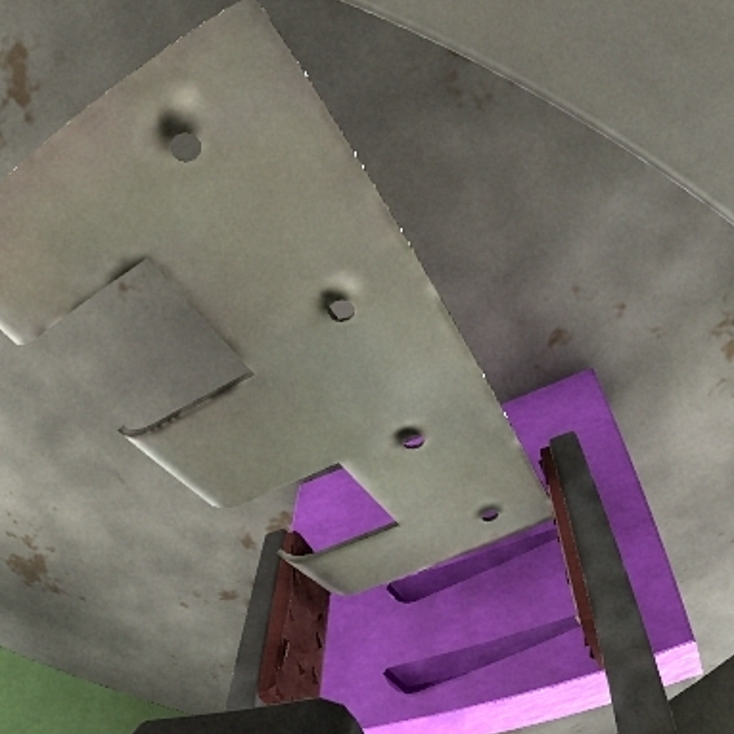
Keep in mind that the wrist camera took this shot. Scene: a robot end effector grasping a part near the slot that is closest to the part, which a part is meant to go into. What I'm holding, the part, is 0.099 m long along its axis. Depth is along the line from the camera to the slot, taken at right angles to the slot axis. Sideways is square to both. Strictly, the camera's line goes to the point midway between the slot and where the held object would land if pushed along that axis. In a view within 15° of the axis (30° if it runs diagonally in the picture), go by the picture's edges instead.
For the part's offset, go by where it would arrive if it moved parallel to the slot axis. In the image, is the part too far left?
No
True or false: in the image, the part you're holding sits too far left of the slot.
False
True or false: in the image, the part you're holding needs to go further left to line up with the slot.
True
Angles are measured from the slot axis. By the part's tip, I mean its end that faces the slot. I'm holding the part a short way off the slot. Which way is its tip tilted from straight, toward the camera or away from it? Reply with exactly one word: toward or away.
away
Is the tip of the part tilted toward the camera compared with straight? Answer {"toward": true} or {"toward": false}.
{"toward": false}
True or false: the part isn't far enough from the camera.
False
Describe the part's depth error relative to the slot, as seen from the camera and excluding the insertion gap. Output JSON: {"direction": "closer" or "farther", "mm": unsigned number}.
{"direction": "farther", "mm": 4.6}
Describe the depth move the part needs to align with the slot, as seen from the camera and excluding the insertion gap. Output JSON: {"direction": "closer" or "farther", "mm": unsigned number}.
{"direction": "closer", "mm": 4.6}
